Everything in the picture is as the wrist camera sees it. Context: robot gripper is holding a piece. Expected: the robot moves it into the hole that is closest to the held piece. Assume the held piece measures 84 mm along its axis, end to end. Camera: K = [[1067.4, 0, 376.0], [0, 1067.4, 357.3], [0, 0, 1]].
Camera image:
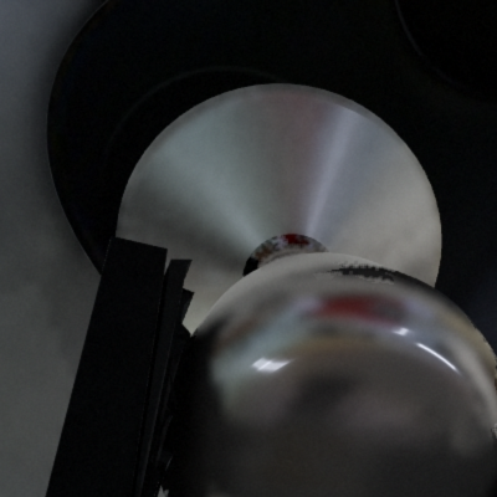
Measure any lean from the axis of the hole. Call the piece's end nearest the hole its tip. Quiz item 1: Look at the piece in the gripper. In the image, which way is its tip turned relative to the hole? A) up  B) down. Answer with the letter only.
A
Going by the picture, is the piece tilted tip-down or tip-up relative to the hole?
tip-up
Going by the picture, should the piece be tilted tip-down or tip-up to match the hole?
tip-down
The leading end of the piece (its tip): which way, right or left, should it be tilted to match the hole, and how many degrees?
Left, 2°
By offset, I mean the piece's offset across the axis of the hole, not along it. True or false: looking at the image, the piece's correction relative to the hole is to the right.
False
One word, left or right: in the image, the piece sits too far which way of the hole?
right
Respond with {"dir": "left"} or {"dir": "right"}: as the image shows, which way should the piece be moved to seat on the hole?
{"dir": "left"}
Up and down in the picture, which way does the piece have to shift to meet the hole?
Down
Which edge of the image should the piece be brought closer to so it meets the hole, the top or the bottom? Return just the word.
bottom
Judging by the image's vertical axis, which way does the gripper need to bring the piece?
Down
